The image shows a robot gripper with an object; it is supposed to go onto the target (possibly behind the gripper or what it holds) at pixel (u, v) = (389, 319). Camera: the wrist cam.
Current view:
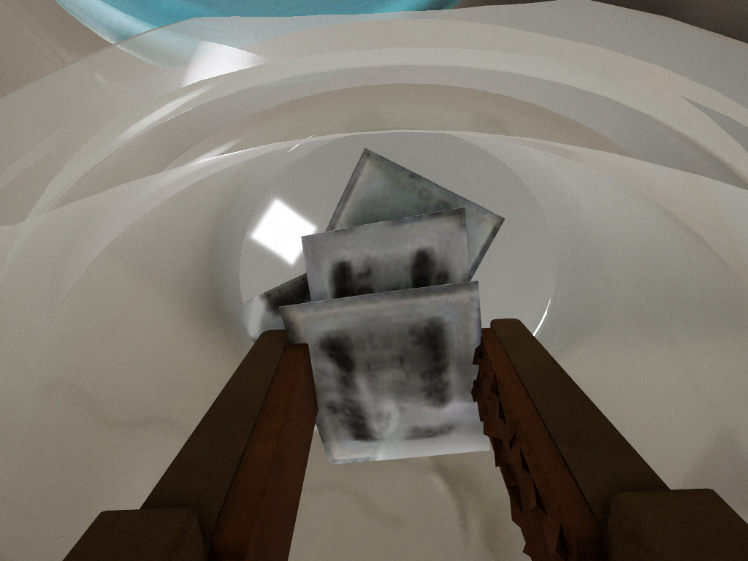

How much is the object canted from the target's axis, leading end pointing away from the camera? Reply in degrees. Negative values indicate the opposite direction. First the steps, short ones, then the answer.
If it were straight, the object would be seen about 31° from end-on
It's seen about 39° from end-on
Its tail end leans 39 - 31 = 8° away from the camera, so its leading end points toward the camera
Answer: -8
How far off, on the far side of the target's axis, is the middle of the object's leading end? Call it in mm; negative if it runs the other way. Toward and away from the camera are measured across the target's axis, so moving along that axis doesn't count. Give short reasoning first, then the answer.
Leading end at [393, 376], target at [389, 319]
Gap along the axis ≈ 6.7 mm
Pushed straight on, it lands at [392, 355]
Its miss has a component of 36.1 px away from the camera
Scale that way ≈ 5.54 px/mm
Offset = 36.1 / 5.54 = 6.5 mm
Answer: +6.5
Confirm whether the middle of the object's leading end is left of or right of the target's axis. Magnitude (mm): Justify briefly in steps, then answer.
Leading end at [393, 376], target at [389, 319]
Gap along the axis ≈ 6.7 mm
Pushed straight on, it lands at [392, 355]
Its miss has a component of 2.1 px right
Scale that way ≈ 6.11 px/mm
Offset = 2.1 / 6.11 = 0.3 mm
Answer: right, 0.3 mm
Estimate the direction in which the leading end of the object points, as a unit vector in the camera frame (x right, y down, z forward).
[0.01, -0.44, 0.90]
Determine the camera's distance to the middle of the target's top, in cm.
7.2 cm
